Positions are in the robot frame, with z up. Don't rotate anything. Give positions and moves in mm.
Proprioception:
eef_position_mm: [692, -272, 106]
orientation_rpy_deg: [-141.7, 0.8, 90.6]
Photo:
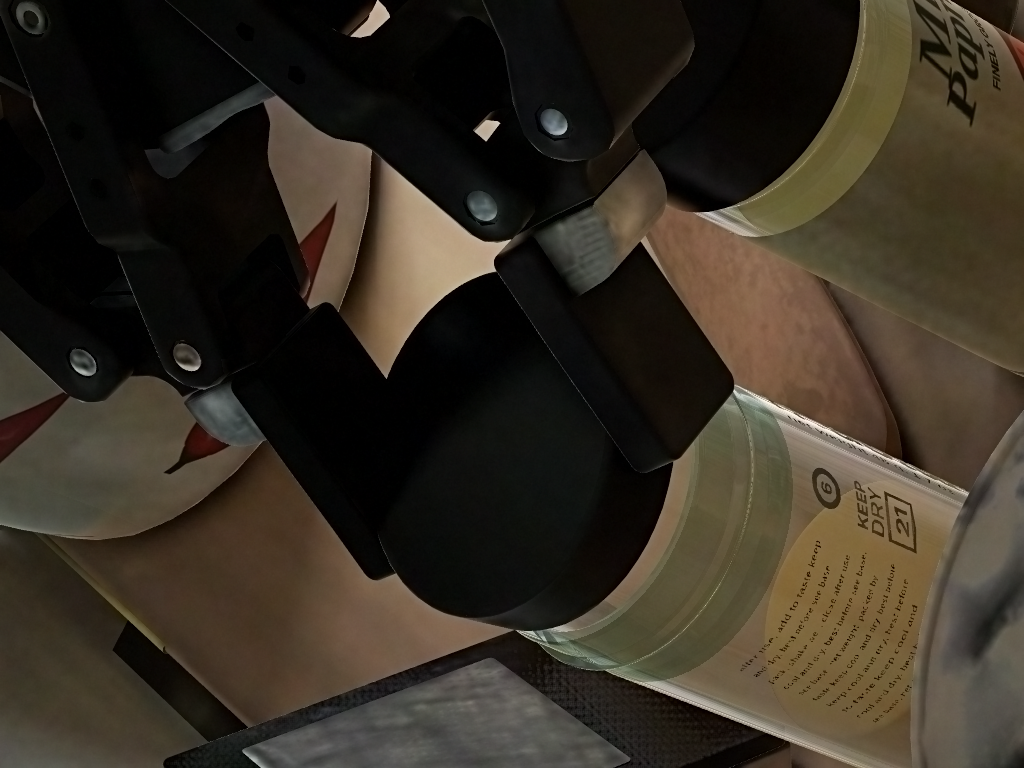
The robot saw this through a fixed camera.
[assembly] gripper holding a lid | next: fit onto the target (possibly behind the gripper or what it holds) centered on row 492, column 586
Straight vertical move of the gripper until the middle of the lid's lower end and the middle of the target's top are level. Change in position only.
[0, 0, -8]

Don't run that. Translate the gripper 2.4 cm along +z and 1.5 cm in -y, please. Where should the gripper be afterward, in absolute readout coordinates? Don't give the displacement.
[692, -287, 130]
